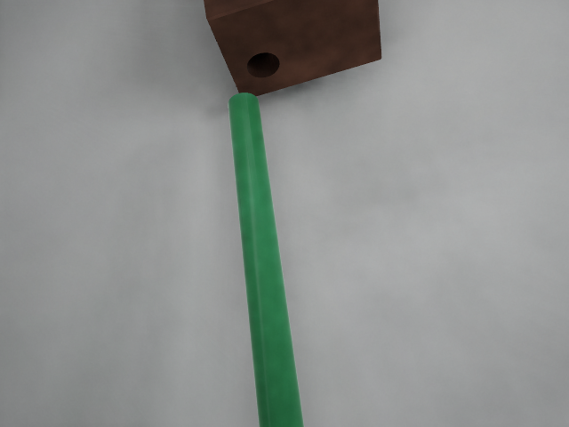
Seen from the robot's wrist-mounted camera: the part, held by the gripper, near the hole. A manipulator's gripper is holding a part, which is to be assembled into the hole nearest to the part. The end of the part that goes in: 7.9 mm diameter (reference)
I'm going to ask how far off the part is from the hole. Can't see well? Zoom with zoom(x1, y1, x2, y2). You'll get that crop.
zoom(150, 30, 330, 210)
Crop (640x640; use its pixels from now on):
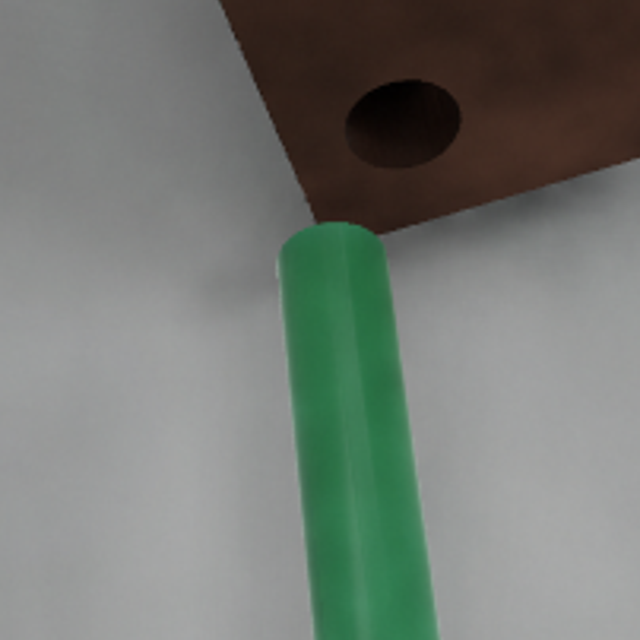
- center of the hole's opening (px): (403, 125)
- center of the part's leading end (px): (332, 262)
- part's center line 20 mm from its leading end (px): (360, 490)
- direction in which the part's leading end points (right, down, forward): [-0.13, -0.85, 0.51]
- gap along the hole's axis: 12 mm
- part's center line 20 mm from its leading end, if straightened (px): (374, 491)
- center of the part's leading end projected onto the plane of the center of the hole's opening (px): (309, 139)

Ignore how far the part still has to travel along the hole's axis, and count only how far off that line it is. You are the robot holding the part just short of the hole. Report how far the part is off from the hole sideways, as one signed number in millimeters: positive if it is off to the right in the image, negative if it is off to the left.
-7 mm

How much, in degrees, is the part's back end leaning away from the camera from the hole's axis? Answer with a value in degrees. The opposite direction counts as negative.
-1

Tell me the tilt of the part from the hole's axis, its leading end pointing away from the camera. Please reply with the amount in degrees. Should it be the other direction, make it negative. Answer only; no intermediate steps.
1

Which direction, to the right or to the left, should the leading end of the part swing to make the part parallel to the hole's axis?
left

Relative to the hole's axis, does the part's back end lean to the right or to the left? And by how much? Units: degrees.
3° left
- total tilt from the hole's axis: 3°
